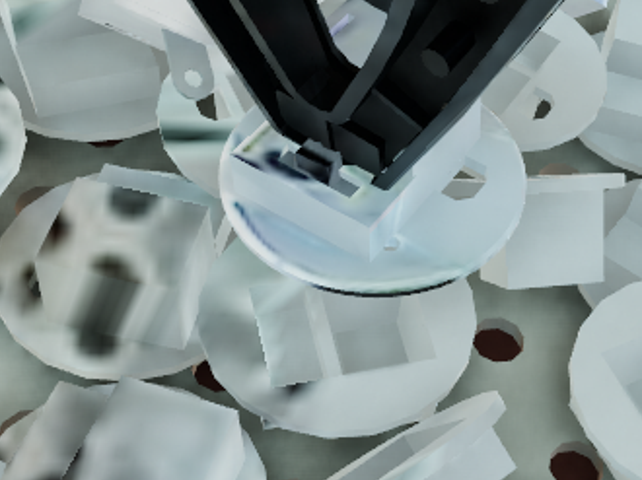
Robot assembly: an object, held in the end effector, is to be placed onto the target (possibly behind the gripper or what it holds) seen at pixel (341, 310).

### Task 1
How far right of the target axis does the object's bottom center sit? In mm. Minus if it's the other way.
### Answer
2.8
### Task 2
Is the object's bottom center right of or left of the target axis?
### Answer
right
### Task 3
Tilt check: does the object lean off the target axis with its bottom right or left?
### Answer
right
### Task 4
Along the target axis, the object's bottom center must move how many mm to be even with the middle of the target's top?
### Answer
18.4 mm
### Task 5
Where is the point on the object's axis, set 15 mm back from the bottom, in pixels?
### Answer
(376, 89)
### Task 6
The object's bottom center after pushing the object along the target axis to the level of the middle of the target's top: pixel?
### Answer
(367, 279)
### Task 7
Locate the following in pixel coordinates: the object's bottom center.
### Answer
(376, 186)
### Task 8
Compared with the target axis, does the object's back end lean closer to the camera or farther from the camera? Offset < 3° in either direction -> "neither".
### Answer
neither
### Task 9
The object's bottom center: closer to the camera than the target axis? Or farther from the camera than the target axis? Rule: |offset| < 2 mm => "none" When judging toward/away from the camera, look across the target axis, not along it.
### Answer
farther
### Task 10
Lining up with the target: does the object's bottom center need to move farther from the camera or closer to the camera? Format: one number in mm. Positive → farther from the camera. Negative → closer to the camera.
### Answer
-5.0
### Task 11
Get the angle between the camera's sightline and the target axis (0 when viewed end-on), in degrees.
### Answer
34
